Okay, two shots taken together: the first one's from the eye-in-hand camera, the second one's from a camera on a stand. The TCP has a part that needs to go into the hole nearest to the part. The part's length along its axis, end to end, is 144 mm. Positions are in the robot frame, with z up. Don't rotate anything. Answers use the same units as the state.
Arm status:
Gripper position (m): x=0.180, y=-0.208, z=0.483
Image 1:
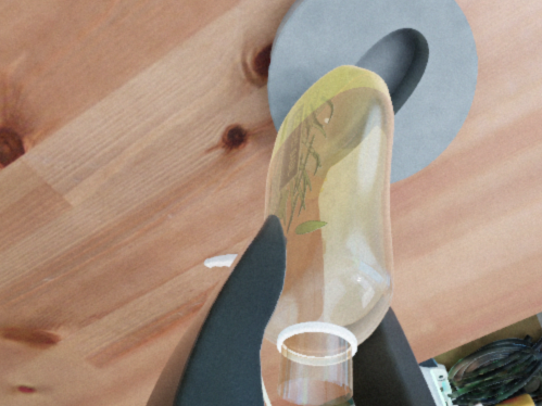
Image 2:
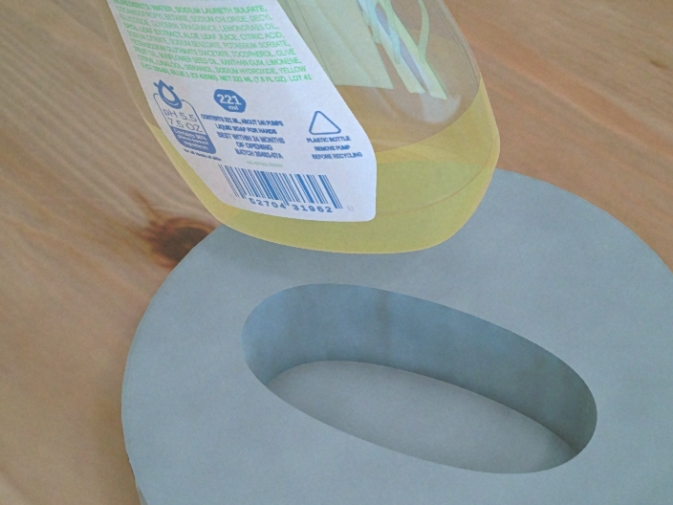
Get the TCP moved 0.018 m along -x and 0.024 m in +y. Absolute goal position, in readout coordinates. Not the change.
x=0.162, y=-0.184, z=0.483
